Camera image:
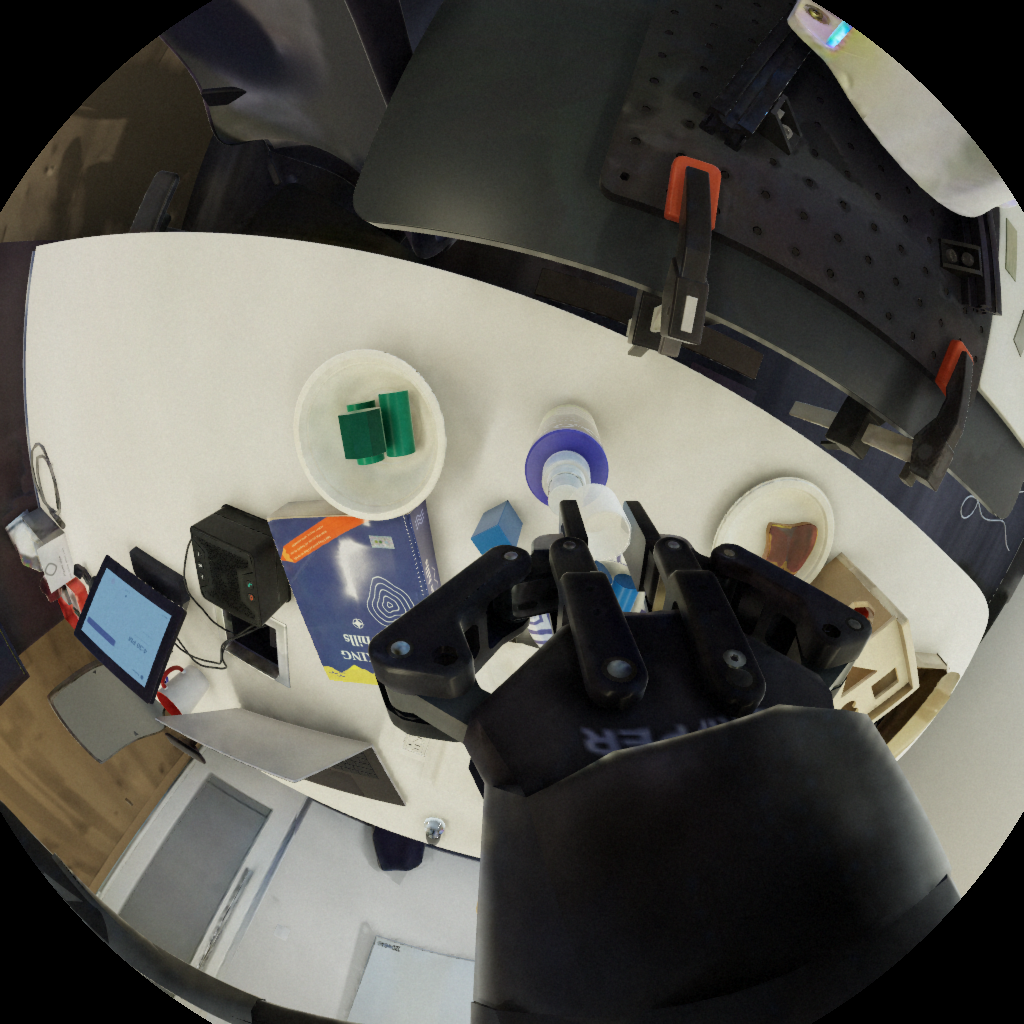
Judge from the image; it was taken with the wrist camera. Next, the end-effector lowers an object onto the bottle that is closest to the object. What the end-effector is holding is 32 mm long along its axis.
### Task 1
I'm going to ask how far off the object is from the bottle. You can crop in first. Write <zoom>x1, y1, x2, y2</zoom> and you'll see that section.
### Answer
<zoom>520, 460, 660, 600</zoom>
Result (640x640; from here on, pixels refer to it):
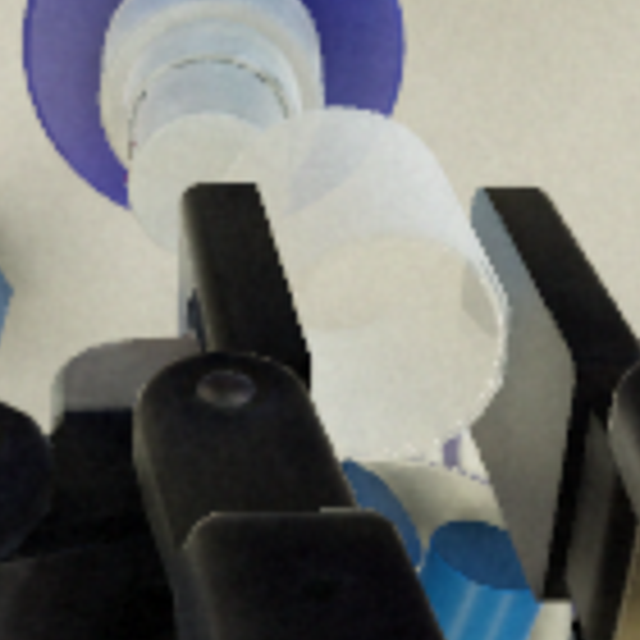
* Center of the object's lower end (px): (332, 225)
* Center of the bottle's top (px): (208, 189)
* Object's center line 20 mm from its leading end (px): (367, 299)
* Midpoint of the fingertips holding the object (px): (356, 274)
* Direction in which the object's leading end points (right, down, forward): [0.03, -0.34, 0.94]
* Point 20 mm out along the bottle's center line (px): (204, 263)
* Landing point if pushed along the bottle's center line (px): (328, 188)
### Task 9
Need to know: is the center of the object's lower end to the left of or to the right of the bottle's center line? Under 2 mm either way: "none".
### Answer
Right
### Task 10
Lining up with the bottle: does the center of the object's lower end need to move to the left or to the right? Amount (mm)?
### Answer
Left, 12.7 mm
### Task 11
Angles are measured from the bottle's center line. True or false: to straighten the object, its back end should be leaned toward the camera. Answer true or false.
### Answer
false
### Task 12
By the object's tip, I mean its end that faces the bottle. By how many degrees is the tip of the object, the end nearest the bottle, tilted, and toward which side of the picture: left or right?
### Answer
7° to the left
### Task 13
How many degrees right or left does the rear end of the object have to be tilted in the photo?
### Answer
7° left.
